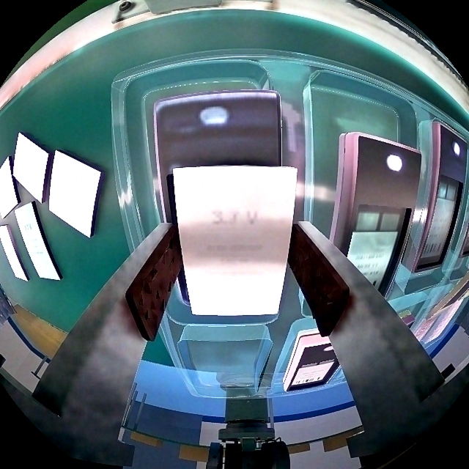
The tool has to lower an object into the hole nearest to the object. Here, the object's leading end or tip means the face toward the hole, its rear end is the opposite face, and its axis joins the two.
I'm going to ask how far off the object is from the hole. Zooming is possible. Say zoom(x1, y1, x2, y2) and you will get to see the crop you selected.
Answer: zoom(130, 100, 380, 350)
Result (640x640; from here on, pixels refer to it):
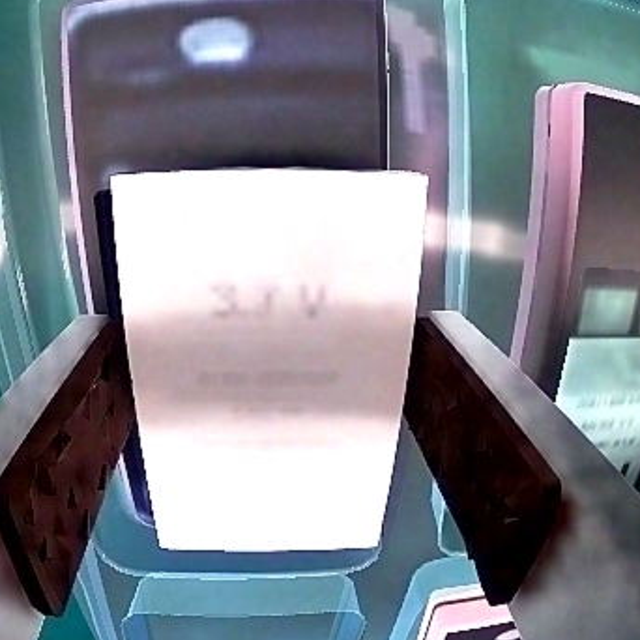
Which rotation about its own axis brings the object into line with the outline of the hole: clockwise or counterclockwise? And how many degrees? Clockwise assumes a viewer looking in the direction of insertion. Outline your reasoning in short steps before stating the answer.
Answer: Across its leading end, its midline runs from (140, 385) to (397, 384)
Matched to the hole, that would run from (140, 389) to (398, 380)
So it's rolled about 2° clockwise
Final answer: counterclockwise, 2°
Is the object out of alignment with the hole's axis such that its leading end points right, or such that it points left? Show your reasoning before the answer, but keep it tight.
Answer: Leading end at (269, 386)
10 mm back along its center line: (270, 420)
If it were straight, that would be at (267, 419)
The difference has a component of 2.6 px right
At about 7.15 px/mm, that's 2.6 / 7.15 = 0.4 mm
Its rear end leans asin(0.4 / 10) = 2° that way, so its leading end points left
Final answer: left
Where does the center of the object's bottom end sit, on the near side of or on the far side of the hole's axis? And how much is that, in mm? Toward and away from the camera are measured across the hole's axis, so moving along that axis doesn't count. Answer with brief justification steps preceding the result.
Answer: Leading end at (269, 386), hole at (235, 378)
Gap along the axis ≈ 8.7 mm
Pushed straight in, it lands at (270, 362)
Its miss has a component of 20.1 px to the near side
Scale that way ≈ 5.09 px/mm
Offset = 20.1 / 5.09 = 3.9 mm
Final answer: near side, 3.9 mm
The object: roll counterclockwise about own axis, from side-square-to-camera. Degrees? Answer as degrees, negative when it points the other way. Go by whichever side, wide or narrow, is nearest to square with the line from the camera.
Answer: -1
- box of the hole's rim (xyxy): [91, 175, 364, 518]
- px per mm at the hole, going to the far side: 5.0
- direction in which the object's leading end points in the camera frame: [-0.01, -0.41, 0.91]
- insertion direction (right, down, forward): [0.03, -0.40, 0.92]
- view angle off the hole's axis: 28°
